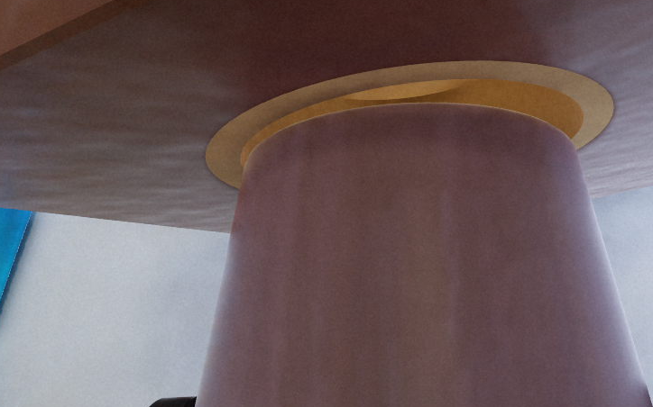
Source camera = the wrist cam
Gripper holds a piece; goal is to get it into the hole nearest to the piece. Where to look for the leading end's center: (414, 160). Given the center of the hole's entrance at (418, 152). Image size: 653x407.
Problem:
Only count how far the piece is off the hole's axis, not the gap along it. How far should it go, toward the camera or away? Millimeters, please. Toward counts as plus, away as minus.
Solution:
-5.7 mm
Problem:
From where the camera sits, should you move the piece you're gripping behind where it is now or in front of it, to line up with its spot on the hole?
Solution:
Behind
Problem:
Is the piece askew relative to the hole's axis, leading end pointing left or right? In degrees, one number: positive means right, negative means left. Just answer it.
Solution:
5
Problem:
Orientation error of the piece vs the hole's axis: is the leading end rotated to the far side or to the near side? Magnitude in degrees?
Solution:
Far side, 1 degree
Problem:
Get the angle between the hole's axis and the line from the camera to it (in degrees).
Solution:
72 degrees
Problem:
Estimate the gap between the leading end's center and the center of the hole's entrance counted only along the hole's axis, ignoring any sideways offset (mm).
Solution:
3.2 mm
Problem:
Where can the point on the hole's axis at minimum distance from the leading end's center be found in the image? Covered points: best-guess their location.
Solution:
(420, 168)
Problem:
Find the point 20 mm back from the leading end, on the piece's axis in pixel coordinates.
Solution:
(419, 274)
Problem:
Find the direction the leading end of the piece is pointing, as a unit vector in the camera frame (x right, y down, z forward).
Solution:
[-0.07, -0.93, 0.35]
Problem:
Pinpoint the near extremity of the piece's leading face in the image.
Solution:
(404, 96)
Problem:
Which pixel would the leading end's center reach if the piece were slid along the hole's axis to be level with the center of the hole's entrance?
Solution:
(412, 144)
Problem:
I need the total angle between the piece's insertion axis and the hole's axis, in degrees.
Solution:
5 degrees
